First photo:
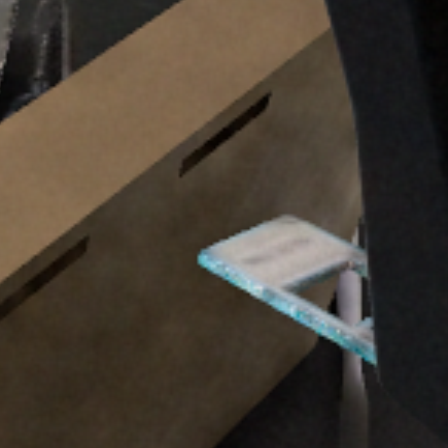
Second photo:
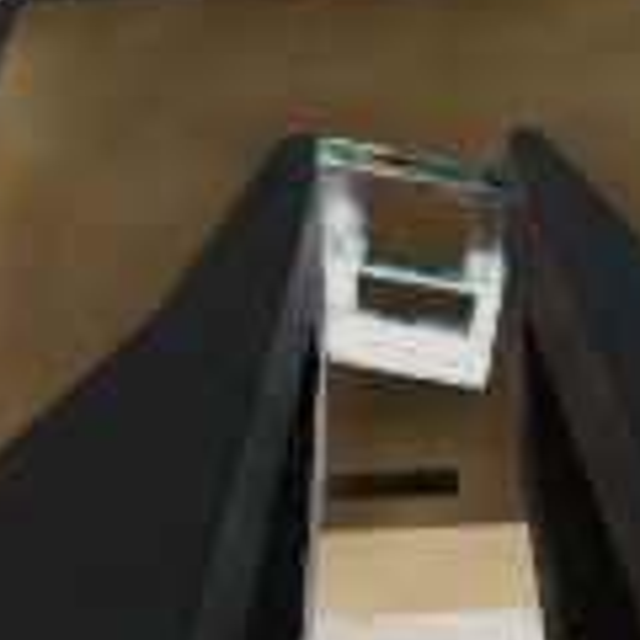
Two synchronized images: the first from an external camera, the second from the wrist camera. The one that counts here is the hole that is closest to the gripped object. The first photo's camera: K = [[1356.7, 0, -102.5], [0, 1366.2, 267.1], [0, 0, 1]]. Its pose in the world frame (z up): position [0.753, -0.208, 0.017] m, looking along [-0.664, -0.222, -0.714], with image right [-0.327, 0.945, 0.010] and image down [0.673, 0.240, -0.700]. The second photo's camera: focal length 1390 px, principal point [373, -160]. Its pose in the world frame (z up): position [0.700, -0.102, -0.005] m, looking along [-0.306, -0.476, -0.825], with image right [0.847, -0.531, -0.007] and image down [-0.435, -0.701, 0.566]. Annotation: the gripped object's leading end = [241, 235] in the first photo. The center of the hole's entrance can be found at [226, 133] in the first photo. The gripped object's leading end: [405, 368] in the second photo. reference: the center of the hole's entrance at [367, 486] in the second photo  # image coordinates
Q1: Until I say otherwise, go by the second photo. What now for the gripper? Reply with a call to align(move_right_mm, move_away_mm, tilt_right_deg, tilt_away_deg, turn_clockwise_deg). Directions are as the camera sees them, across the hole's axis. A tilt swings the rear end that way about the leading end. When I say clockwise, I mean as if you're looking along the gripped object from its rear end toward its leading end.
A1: align(-5.9, -6.9, -6, 12, -10)

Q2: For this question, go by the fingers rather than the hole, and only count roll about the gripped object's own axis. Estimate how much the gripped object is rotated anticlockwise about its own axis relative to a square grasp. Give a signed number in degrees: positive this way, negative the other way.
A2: -12
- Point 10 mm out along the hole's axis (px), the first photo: [303, 175]
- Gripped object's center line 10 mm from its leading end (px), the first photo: [313, 274]
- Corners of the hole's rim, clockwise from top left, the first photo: [182, 160], [271, 90], [266, 108], [178, 179]
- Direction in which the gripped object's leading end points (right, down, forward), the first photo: [-0.60, -0.43, 0.68]
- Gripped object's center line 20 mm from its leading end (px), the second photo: [414, 270]
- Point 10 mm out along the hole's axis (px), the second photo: [353, 426]
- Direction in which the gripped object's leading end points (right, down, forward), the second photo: [-0.02, 0.70, 0.71]
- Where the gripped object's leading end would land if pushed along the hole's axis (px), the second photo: [412, 409]
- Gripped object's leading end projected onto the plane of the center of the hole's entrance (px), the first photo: [190, 205]
